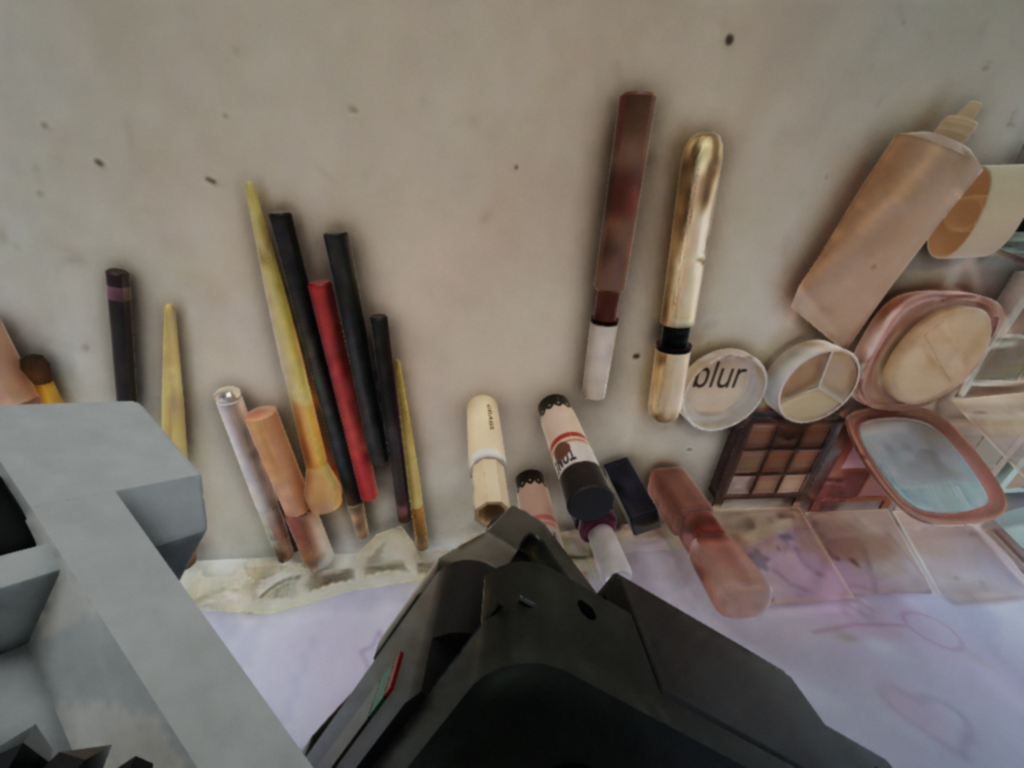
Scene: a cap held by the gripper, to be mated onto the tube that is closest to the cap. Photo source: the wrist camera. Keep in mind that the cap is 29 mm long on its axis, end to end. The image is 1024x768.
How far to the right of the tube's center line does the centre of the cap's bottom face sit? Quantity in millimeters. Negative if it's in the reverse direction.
5.6

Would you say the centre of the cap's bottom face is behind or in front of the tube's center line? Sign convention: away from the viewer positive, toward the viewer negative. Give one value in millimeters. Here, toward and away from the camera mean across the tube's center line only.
2.9

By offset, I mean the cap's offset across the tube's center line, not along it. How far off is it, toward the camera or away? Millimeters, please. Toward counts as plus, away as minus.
-2.9 mm

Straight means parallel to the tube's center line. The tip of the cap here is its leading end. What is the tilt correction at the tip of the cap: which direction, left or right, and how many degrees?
Right, 12°

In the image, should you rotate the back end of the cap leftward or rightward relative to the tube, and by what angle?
Leftward, 12°
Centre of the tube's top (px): (492, 514)
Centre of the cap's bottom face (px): (508, 527)
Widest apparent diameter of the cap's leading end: 50 px
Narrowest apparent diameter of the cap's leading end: 34 px
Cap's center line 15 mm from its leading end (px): (522, 558)
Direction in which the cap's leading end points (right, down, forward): [-0.32, -0.42, 0.85]
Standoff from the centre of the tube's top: 4.6 mm
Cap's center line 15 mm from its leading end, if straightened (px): (513, 561)
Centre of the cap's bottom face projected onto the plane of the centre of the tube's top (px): (507, 518)
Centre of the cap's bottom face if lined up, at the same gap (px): (493, 524)
